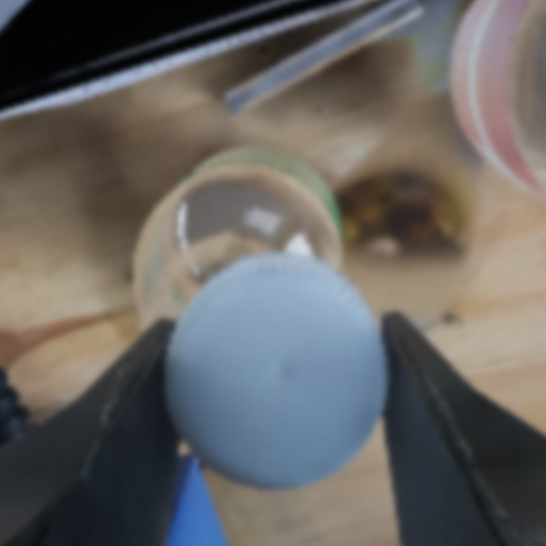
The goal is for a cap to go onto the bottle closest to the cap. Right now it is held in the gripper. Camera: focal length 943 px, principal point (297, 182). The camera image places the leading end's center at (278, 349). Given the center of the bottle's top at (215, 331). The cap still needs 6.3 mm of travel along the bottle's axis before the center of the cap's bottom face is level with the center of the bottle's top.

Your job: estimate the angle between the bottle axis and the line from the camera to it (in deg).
18°
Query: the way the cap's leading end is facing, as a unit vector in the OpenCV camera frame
[0.00, -0.02, 1.00]
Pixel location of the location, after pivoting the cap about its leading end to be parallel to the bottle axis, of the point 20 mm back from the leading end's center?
(272, 394)
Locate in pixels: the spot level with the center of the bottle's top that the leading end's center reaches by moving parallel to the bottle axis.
(280, 337)
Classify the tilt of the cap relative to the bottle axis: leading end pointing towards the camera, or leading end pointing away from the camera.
Away
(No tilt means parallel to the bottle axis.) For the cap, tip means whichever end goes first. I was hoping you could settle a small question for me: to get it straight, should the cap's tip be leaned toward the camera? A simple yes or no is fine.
Yes
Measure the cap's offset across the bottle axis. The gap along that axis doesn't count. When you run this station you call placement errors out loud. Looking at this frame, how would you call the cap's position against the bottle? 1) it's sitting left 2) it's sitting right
2
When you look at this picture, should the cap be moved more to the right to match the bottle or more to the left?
left
